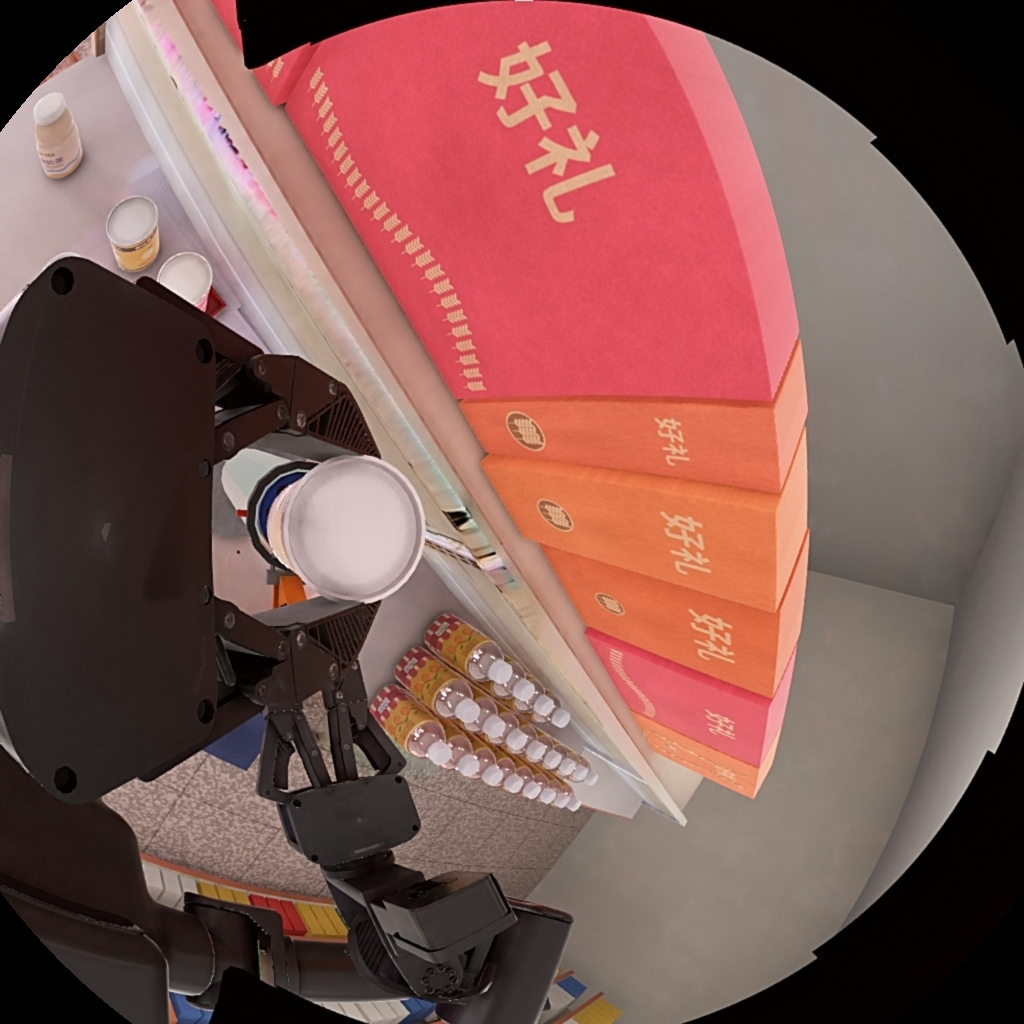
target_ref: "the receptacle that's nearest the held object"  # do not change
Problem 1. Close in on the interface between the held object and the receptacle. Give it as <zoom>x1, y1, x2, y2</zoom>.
<zoom>240, 410, 460, 630</zoom>
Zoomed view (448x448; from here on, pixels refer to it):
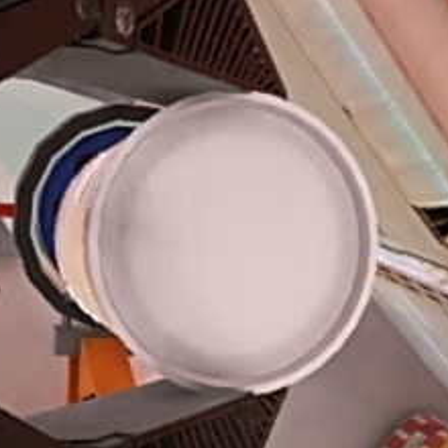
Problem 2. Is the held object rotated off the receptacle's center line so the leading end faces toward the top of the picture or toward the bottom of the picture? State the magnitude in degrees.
12° down
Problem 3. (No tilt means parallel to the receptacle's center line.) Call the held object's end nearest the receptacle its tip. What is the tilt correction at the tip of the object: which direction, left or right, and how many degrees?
Left, 5°
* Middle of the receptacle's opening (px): (124, 219)
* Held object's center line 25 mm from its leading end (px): (165, 239)
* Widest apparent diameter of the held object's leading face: 197 px
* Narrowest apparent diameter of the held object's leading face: 186 px
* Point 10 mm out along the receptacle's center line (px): (132, 225)
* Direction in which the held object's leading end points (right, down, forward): [-0.58, 0.02, 0.81]
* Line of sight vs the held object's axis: 10°
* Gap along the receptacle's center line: 30 mm
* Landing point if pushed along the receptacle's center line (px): (126, 220)
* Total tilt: 13°
